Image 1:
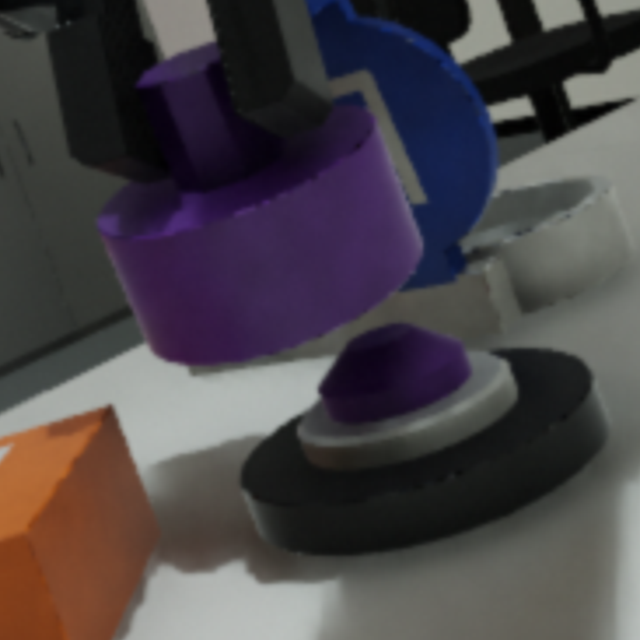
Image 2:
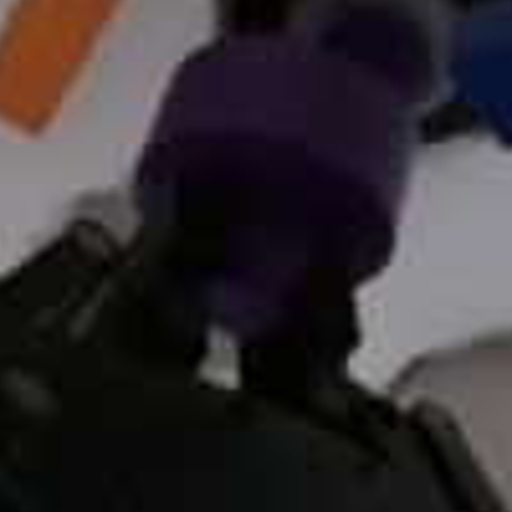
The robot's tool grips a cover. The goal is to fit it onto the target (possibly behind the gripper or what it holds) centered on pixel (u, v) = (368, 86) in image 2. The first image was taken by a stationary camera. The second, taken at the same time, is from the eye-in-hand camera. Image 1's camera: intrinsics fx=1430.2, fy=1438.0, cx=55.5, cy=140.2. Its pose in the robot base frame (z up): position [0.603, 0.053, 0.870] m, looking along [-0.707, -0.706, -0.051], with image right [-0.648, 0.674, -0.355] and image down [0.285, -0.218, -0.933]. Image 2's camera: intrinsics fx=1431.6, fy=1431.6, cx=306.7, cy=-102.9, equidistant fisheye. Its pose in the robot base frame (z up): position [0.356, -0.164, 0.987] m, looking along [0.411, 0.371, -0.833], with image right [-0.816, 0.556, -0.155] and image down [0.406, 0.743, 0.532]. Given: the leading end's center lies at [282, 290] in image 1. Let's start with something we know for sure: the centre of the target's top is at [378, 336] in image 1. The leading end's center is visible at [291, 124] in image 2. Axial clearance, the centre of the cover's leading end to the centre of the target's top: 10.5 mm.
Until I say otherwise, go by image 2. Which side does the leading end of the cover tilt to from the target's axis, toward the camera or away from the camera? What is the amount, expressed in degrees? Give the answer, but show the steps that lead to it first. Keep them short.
If it were straight, the cover would be seen about 43° from end-on
It's seen about 52° from end-on
Its rear end leans 52 - 43 = 9° away from the camera, so its leading end points toward the camera
=> Toward, 9°

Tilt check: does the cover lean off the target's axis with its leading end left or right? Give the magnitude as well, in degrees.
Right, 3°
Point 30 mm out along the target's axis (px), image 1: [299, 123]
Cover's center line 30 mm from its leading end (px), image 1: [197, 82]
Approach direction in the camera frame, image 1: [0.36, 0.93, 0.05]
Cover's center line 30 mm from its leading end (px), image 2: [238, 291]
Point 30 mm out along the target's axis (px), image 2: [341, 227]
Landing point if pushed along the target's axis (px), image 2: [302, 78]
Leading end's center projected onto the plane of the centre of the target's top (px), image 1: [310, 365]
